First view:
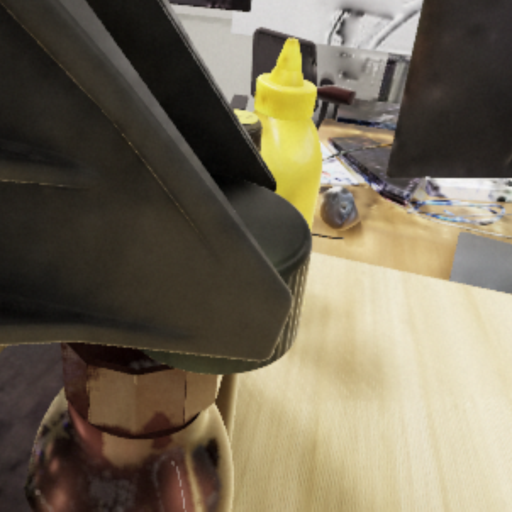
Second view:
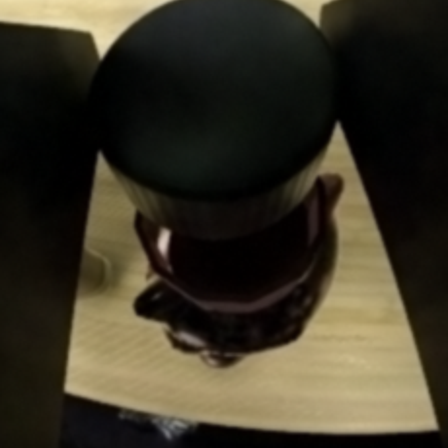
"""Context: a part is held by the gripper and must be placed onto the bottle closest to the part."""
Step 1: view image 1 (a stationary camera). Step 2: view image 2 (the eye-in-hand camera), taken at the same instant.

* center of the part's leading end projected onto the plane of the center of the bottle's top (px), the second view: (219, 142)
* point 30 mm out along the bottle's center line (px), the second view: (218, 128)
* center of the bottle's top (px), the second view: (229, 207)
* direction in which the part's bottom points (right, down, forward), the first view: [-0.07, 0.91, 0.40]
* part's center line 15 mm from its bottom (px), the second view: (212, 92)
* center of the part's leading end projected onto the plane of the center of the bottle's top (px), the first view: (209, 312)
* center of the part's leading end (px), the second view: (218, 135)
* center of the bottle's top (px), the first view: (147, 308)
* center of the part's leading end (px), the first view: (210, 299)
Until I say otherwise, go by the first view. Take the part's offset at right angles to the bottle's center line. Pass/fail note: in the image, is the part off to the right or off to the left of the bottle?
Off to the right
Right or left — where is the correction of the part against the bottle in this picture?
Left
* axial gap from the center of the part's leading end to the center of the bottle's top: 3.2 mm
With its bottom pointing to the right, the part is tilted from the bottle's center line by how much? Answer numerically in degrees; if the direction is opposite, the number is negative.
1.0
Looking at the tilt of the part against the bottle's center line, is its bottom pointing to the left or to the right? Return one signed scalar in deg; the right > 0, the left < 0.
1.0
